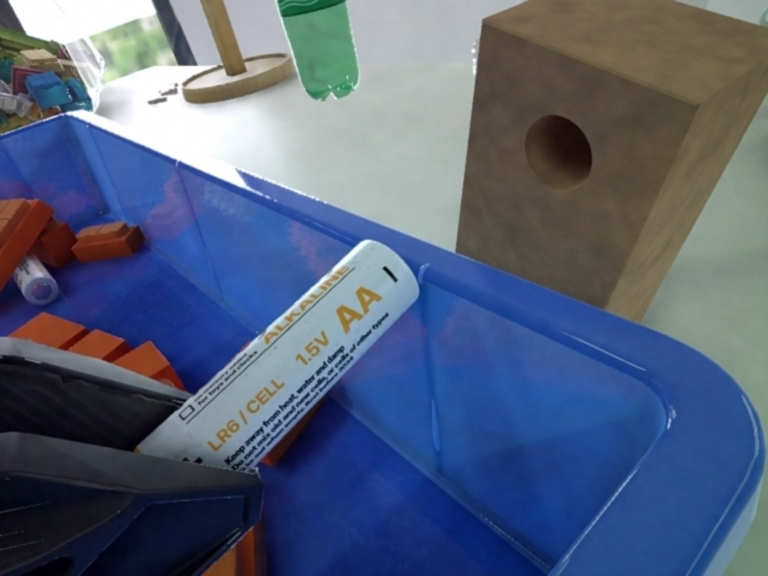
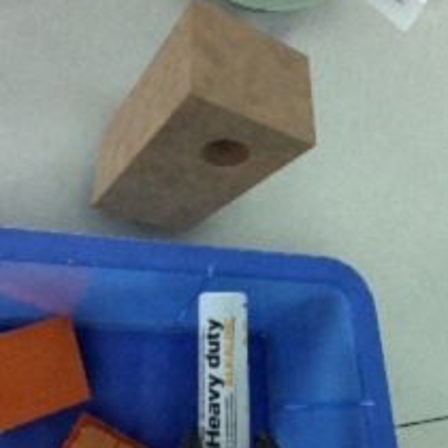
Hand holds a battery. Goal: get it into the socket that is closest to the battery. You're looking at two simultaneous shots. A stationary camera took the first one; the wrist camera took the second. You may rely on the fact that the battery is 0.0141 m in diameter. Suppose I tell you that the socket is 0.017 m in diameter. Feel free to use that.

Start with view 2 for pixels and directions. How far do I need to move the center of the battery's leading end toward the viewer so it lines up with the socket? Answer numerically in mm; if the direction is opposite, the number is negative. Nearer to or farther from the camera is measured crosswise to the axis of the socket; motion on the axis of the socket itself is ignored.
2.1

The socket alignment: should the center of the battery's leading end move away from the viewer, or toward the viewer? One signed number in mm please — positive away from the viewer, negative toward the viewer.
-2.1

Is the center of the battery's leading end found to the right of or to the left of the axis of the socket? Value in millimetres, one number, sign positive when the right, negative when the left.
-0.2

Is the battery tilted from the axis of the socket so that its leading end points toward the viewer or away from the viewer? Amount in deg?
11 deg toward

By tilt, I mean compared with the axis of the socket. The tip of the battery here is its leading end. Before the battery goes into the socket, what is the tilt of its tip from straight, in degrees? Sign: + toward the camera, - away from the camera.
+11°

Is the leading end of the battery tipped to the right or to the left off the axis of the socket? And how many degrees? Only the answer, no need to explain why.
1 deg left
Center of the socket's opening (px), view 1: (556, 153)
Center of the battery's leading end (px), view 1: (390, 269)
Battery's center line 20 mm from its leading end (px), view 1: (310, 346)
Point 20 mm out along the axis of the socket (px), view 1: (495, 192)
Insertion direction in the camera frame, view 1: [0.76, -0.49, 0.43]
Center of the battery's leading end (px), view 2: (222, 293)
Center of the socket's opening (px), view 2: (224, 153)
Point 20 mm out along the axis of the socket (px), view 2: (224, 205)
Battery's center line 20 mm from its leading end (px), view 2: (223, 363)
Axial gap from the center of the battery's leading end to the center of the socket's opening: 48.5 mm
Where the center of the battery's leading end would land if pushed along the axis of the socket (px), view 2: (224, 157)
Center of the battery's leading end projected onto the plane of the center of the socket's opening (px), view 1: (558, 163)
